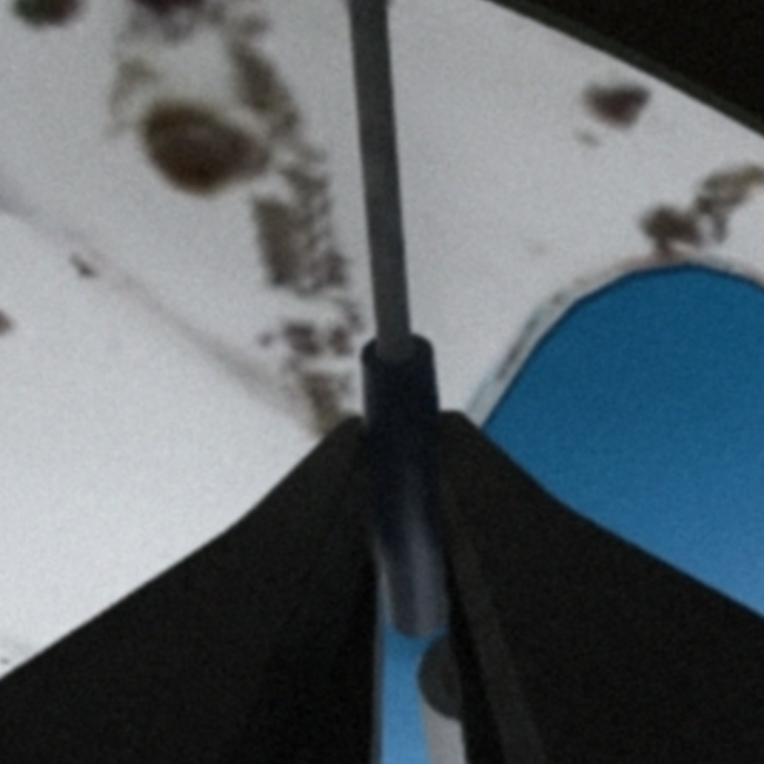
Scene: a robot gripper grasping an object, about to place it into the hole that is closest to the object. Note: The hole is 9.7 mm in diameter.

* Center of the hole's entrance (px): (473, 673)
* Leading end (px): (418, 617)
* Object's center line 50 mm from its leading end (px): (394, 323)
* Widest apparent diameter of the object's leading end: 61 px
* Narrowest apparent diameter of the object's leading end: 50 px
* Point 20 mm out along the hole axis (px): (471, 602)
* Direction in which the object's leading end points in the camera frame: [0.05, 0.78, 0.62]
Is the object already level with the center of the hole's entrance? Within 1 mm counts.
No
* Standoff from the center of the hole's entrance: 1.10 cm
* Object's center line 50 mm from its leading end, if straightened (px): (382, 331)
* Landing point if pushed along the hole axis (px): (423, 654)
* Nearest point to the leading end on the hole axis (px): (472, 637)
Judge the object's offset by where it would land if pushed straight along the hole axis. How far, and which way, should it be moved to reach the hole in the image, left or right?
7.2 mm right
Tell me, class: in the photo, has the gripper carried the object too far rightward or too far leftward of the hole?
It has carried it too far leftward.
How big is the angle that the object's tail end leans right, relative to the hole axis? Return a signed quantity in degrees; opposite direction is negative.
1
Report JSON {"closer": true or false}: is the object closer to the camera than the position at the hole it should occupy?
{"closer": false}
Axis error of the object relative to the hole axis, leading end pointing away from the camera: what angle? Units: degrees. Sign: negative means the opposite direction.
-1
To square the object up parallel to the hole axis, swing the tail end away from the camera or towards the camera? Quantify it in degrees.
Towards, 1°
